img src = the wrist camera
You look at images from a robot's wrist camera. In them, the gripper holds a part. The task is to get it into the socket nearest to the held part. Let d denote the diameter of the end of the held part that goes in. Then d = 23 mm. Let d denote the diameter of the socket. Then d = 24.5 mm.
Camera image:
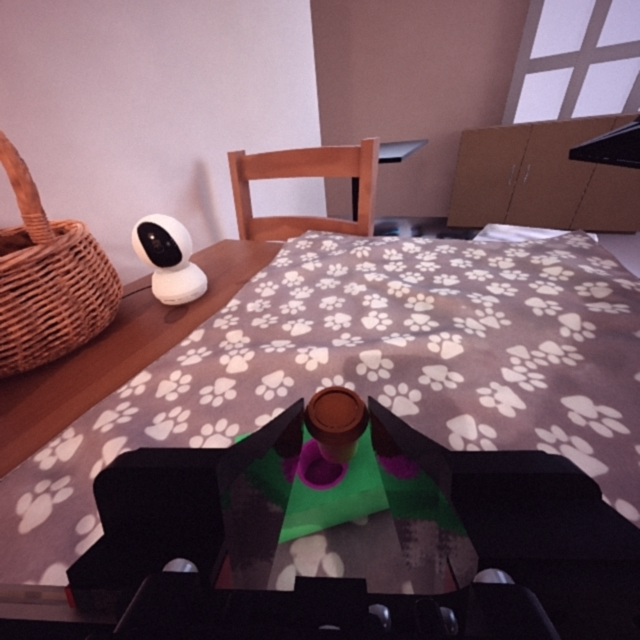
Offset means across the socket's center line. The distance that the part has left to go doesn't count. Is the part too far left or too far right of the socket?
right
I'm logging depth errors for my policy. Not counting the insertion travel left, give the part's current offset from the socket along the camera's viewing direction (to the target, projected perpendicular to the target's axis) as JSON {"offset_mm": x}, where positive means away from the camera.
{"offset_mm": 1.9}
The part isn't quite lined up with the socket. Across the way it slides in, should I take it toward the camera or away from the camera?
toward
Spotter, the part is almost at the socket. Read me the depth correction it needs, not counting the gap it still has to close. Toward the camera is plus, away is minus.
+1.9 mm
